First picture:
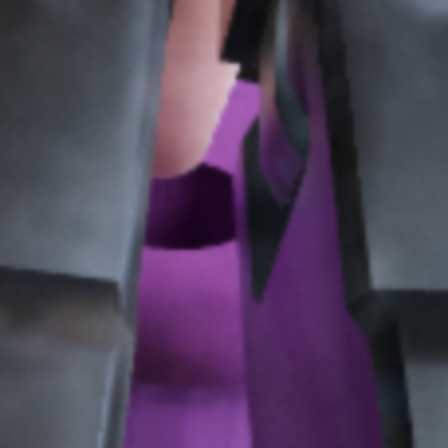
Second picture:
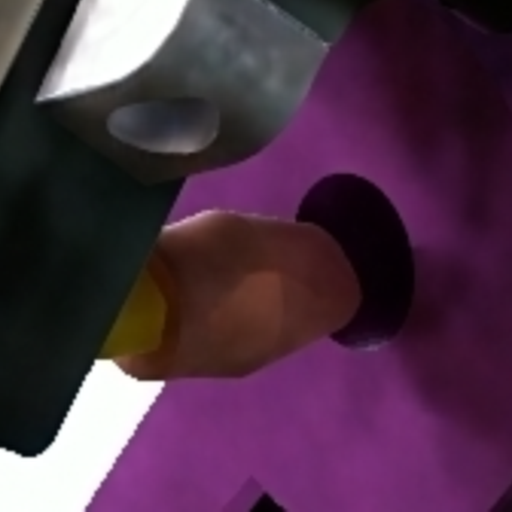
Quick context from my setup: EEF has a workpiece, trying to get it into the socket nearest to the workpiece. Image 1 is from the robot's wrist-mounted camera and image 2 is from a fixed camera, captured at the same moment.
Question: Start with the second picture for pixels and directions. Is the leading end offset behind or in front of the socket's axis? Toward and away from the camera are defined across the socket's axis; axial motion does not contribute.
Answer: In front

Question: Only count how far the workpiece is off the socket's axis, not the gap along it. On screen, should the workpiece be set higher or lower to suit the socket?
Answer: higher
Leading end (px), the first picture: [145, 164]
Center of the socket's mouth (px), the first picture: [163, 199]
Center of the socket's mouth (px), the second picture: [352, 261]
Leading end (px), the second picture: [341, 273]
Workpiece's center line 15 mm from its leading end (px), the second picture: [204, 297]
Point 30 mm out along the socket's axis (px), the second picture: [73, 318]
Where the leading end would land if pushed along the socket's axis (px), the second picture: [365, 268]
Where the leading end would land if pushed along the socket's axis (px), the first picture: [142, 196]

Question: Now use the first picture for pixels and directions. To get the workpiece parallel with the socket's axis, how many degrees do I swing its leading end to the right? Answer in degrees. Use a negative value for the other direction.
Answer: 0
